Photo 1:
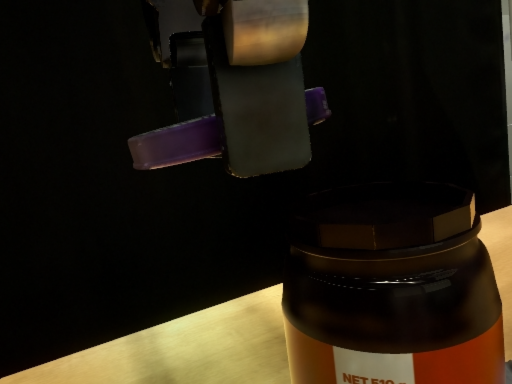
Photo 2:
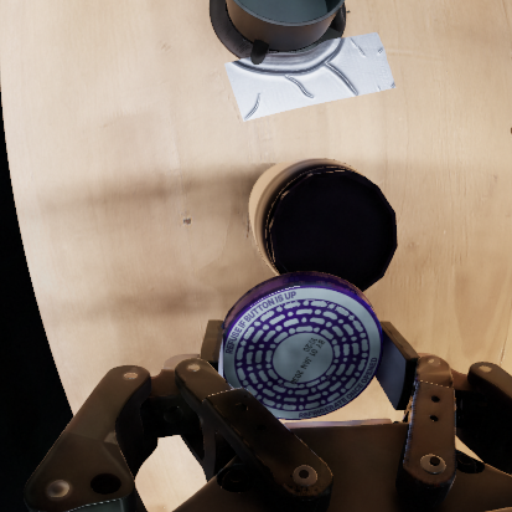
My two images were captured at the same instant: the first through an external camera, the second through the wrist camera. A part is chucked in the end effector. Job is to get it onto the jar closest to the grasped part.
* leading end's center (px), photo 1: (233, 140)
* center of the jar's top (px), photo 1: (373, 199)
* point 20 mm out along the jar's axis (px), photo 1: (368, 139)
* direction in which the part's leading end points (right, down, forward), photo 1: [0.26, 0.94, 0.21]
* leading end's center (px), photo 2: (300, 347)
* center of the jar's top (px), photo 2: (336, 237)
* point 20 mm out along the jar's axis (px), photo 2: (349, 247)
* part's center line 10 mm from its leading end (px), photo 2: (303, 361)
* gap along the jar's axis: 25.8 mm
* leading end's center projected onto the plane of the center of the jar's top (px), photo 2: (292, 321)
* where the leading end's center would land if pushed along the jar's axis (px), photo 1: (244, 214)

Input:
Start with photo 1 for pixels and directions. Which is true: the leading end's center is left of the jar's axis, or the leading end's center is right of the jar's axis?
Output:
left

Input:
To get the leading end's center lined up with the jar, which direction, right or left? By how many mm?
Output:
44.1 mm right

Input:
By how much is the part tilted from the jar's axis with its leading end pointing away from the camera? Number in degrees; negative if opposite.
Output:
+3

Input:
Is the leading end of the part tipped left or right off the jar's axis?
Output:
right

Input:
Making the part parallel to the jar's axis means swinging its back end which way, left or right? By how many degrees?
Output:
6 degrees right
